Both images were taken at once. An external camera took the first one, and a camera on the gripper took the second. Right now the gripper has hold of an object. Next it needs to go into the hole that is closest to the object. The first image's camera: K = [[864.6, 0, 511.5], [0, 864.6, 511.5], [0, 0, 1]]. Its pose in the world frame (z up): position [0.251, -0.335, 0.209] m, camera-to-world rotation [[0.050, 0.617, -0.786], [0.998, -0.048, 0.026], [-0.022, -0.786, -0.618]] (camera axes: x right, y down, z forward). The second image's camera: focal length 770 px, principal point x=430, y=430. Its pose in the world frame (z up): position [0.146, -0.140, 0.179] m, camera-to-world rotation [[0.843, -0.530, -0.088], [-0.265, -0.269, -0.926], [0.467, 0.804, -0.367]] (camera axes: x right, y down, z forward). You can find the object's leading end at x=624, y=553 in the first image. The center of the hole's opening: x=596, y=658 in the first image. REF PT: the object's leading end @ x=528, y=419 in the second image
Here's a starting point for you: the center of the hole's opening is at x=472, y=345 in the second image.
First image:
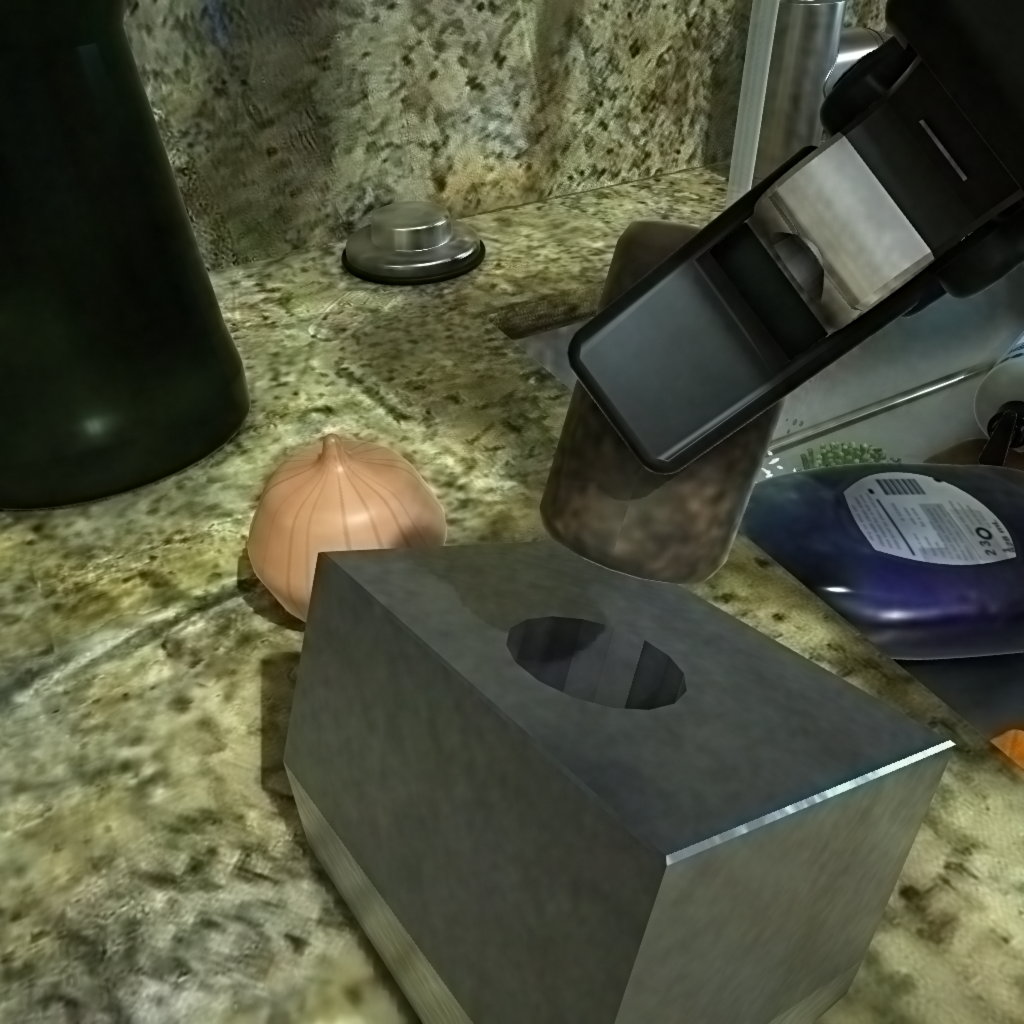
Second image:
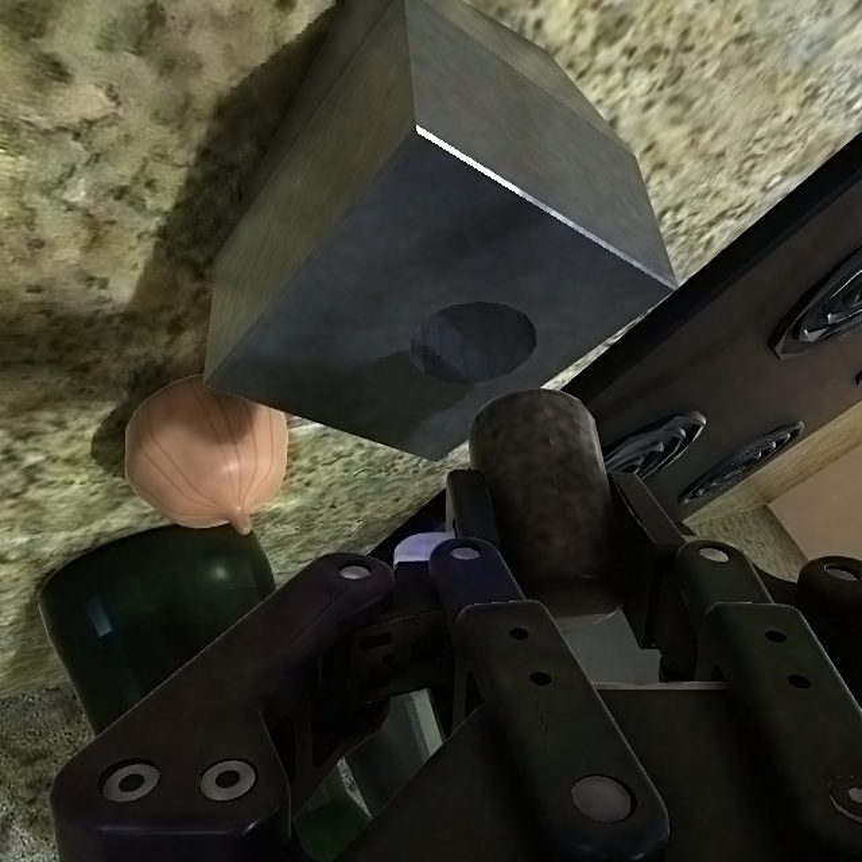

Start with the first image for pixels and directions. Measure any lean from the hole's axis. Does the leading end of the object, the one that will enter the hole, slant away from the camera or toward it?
toward

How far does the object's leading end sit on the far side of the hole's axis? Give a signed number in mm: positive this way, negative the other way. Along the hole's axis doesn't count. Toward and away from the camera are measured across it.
-11.0

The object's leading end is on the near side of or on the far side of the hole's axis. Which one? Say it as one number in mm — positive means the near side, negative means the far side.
11.0
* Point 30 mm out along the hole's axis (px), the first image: x=641, y=498
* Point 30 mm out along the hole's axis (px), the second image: x=485, y=446
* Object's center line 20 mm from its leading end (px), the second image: x=539, y=492
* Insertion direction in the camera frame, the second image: [-0.07, -0.84, 0.54]
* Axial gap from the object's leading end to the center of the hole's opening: 23.5 mm
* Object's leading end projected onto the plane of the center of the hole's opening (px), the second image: x=516, y=342
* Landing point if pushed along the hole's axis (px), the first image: x=587, y=685
